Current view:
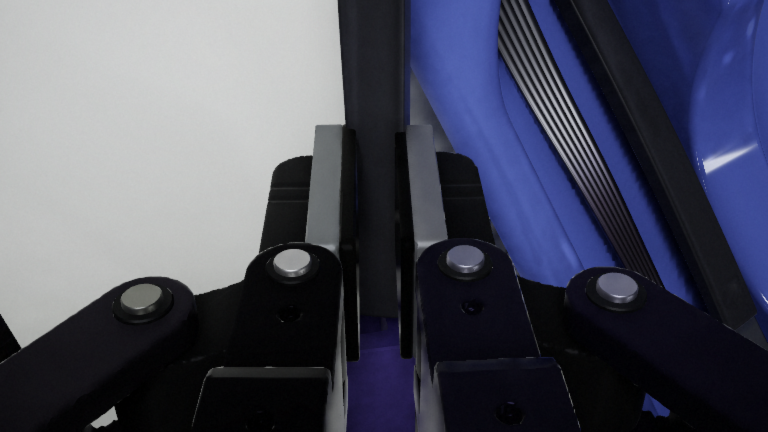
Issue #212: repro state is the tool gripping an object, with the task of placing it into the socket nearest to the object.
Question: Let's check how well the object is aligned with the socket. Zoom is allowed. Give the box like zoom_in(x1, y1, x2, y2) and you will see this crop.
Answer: zoom_in(280, 150, 500, 370)
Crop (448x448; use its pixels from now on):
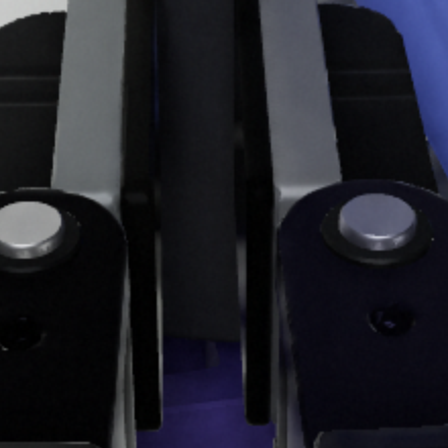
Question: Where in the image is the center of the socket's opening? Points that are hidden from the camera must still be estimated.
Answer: (155, 342)
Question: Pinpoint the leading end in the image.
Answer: (207, 316)
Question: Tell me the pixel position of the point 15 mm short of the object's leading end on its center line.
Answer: (203, 181)
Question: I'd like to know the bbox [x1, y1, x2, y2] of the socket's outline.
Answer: [90, 305, 222, 382]
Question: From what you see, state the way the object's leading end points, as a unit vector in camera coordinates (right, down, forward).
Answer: [0.02, 0.87, 0.50]
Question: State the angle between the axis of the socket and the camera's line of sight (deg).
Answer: 54°
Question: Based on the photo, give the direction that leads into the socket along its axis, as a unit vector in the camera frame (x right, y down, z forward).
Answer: [0.01, 0.87, 0.49]
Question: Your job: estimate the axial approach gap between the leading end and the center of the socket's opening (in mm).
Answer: 3 mm
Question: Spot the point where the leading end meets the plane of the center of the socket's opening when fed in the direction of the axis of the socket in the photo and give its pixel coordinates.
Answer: (207, 342)
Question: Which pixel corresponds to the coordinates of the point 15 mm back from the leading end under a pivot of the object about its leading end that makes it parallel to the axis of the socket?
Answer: (205, 180)
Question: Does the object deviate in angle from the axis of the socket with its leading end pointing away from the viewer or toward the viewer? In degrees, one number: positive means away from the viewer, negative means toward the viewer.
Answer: 1
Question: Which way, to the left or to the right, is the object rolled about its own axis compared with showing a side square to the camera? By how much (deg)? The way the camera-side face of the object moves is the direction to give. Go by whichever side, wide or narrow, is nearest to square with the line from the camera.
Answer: left, 10°
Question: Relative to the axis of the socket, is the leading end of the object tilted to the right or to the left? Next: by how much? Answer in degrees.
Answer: right, 1°
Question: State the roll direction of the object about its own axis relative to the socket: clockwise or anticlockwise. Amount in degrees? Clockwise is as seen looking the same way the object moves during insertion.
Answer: clockwise, 20°
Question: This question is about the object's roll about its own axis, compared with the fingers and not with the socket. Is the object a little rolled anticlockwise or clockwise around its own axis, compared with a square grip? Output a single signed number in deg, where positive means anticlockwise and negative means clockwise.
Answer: -10
